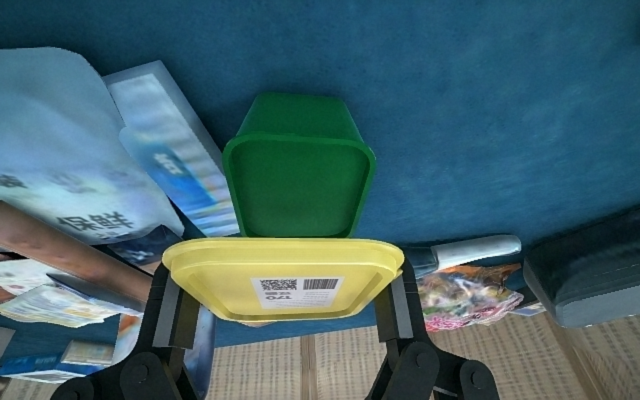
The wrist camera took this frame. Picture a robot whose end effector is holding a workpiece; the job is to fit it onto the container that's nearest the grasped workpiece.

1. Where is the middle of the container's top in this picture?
(299, 203)
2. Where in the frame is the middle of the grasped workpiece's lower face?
(290, 286)
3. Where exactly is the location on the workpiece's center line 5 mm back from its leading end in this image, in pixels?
(290, 298)
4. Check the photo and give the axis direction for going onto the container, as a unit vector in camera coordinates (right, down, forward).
[-0.04, -0.77, 0.63]
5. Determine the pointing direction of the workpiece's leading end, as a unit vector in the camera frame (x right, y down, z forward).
[-0.04, -0.85, 0.52]
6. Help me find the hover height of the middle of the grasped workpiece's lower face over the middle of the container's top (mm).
52
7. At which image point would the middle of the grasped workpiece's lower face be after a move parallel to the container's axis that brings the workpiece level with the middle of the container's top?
(293, 192)
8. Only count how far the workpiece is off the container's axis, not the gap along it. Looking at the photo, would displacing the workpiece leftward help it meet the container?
No
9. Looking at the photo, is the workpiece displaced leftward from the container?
Yes
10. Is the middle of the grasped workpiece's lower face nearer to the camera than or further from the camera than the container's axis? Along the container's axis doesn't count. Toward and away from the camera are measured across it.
nearer
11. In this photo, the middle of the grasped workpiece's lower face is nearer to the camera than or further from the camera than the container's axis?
nearer
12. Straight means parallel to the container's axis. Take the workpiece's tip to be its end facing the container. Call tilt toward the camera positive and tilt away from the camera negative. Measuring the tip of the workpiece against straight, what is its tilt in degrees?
+8°
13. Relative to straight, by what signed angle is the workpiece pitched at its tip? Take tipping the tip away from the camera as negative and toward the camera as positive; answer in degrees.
+8°
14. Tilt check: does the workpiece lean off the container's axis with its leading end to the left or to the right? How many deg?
1° left
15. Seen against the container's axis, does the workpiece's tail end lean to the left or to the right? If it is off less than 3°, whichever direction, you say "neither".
neither
